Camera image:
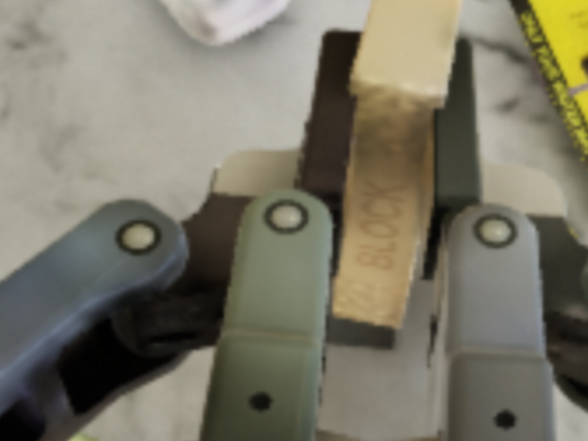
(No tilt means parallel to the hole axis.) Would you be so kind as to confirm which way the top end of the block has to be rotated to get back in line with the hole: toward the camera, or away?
Toward

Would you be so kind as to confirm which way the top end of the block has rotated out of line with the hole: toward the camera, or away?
Away

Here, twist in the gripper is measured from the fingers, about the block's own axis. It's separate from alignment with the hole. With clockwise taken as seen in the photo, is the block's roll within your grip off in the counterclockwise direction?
No

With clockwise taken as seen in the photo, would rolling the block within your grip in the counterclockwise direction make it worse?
No

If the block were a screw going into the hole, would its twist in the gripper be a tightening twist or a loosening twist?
It would be a tightening twist of 8 degrees.

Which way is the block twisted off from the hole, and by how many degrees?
Clockwise, 7°

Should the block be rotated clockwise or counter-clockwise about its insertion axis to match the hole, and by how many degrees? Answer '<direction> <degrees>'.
counter-clockwise 7

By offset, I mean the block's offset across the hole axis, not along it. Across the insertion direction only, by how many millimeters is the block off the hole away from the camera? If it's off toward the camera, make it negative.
-4.2 mm

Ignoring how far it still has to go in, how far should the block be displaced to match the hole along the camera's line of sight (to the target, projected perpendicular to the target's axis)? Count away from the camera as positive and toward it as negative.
+4.2 mm

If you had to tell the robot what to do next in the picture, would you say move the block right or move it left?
I'd say move it left.

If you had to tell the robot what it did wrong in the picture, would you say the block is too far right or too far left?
I'd say it's too far right.
